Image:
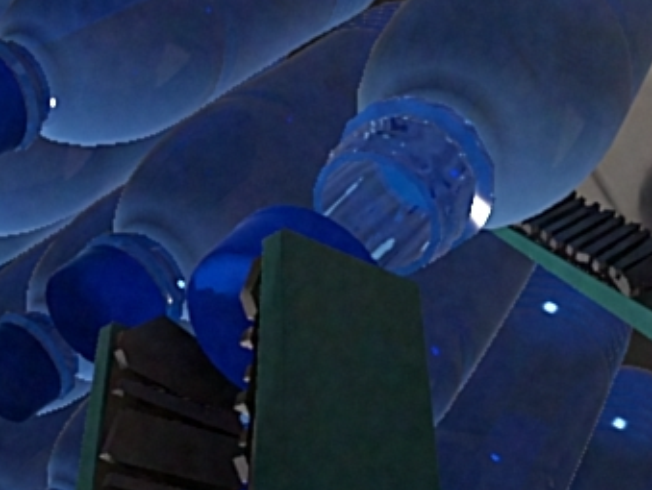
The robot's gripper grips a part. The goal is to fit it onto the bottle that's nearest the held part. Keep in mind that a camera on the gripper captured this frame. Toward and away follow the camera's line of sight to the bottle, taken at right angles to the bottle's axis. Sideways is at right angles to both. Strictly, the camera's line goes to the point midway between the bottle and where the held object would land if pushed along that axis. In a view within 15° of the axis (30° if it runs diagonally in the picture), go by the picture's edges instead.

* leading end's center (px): (307, 287)
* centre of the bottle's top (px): (374, 215)
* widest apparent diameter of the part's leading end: 185 px
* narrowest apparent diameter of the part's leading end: 130 px
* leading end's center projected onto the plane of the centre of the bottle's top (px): (365, 229)
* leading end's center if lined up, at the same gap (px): (316, 273)
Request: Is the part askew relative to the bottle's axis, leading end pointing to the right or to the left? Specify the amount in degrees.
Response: 0°
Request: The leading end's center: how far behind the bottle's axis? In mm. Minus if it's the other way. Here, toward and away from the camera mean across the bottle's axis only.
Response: 3.5
